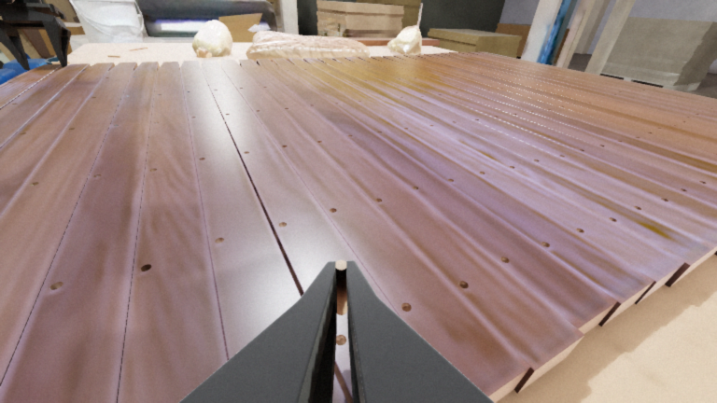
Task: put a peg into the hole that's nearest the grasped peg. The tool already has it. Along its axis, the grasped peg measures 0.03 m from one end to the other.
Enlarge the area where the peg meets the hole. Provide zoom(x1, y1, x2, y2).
zoom(300, 250, 410, 360)
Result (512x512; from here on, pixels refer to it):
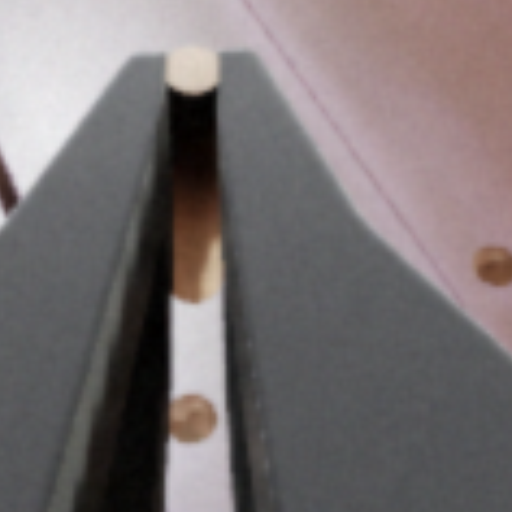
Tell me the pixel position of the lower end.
[193, 280]
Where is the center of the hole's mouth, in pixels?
[190, 418]
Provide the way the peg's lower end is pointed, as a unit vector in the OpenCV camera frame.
[-0.04, 0.78, 0.62]
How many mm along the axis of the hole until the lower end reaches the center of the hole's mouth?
21.9 mm
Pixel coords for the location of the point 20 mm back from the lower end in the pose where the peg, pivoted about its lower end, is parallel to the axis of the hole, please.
[197, 133]
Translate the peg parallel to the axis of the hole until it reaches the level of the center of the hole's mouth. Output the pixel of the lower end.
[189, 413]
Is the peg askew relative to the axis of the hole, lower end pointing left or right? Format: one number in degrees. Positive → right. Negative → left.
1
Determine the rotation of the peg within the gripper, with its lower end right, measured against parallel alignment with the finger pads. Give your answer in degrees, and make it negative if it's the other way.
-2
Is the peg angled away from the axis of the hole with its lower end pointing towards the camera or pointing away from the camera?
away
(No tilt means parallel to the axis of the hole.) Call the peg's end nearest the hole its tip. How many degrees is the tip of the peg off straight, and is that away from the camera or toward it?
4°, away from the camera
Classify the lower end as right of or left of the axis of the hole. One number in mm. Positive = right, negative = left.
-0.2
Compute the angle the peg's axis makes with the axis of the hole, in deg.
4
